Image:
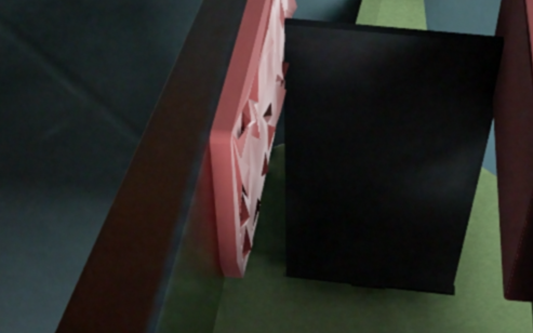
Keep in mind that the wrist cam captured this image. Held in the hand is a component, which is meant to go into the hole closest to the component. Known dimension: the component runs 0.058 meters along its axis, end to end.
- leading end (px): [368, 283]
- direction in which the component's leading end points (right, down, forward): [-0.02, 0.67, 0.74]
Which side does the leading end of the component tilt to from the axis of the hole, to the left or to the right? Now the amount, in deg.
right, 1°
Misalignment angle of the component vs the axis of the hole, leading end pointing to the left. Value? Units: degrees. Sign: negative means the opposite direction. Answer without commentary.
-1
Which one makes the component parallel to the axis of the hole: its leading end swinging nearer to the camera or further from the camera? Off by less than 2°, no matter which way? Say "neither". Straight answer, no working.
neither
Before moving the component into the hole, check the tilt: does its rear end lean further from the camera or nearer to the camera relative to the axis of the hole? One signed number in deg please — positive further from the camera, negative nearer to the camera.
-1
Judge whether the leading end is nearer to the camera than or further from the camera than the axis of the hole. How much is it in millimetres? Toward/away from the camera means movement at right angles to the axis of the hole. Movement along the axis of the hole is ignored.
nearer, 2.4 mm
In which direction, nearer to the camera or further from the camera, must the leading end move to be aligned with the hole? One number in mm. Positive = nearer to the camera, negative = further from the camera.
-2.4
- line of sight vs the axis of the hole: 37°
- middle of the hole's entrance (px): [369, 273]
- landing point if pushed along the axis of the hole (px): [368, 284]
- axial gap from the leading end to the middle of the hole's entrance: 0.1 mm
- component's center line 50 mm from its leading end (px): [392, 68]
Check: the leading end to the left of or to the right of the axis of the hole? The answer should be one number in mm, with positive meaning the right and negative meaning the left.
0.0
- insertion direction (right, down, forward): [-0.04, 0.68, 0.73]
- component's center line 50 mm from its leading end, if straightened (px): [397, 64]
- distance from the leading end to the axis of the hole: 2.4 mm
